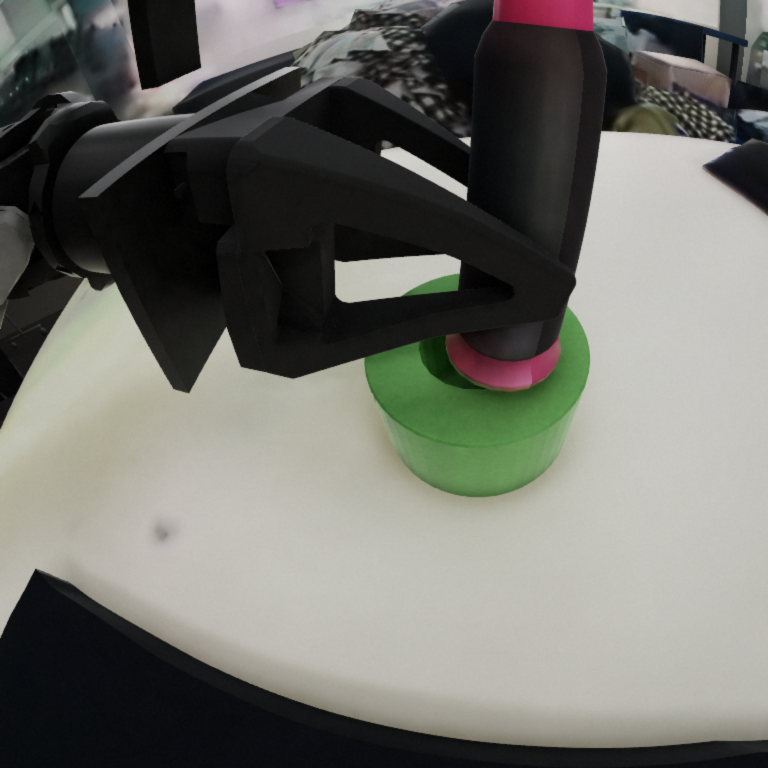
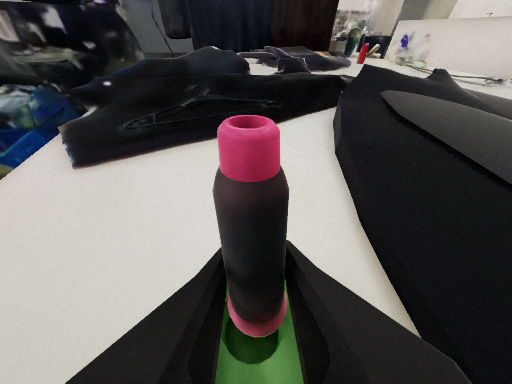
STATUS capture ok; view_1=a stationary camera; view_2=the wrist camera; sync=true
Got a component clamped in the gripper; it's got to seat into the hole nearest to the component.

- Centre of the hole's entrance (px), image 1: (476, 342)
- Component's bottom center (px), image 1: (502, 346)
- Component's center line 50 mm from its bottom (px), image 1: (518, 223)
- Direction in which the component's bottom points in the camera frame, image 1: [0.12, 0.59, 0.80]
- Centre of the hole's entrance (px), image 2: (251, 319)
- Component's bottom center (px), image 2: (257, 301)
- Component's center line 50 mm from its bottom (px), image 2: (256, 259)
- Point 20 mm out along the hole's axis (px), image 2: (251, 309)
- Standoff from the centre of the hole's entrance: 2.7 mm
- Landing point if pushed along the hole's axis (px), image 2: (257, 302)
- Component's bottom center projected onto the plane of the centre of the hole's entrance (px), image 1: (502, 351)

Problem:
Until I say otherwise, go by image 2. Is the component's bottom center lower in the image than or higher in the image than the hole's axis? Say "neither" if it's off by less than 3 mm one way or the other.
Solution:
Higher

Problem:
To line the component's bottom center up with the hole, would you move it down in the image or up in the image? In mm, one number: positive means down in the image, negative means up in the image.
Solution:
9.7

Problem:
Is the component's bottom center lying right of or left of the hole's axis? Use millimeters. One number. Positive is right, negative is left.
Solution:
3.5

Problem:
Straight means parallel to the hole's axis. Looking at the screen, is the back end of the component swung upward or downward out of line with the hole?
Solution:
upward

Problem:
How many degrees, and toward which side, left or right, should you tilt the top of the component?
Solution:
2 degrees, right

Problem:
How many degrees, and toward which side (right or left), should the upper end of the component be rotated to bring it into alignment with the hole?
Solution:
2° to the right

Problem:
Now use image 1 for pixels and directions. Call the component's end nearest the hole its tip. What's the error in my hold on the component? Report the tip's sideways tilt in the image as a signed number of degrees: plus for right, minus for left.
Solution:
-5°

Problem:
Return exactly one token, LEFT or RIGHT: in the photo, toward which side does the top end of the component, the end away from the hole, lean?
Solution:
RIGHT

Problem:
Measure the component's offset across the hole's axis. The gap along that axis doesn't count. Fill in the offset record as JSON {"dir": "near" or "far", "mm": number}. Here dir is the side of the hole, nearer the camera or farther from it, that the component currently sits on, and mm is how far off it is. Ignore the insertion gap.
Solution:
{"dir": "near", "mm": 4.2}

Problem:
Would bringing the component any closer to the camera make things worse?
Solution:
Yes
